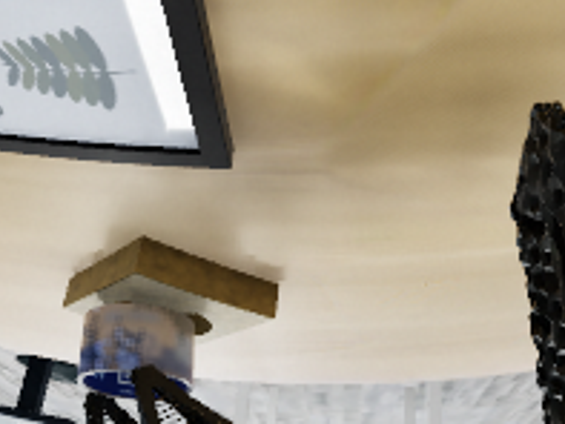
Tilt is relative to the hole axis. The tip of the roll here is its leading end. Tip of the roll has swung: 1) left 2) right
1
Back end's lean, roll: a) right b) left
a
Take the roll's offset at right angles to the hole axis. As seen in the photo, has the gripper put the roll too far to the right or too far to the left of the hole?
It has put it too far to the left.
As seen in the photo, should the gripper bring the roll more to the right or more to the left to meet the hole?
It should bring it more to the right.
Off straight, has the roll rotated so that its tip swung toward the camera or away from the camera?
Away from the camera
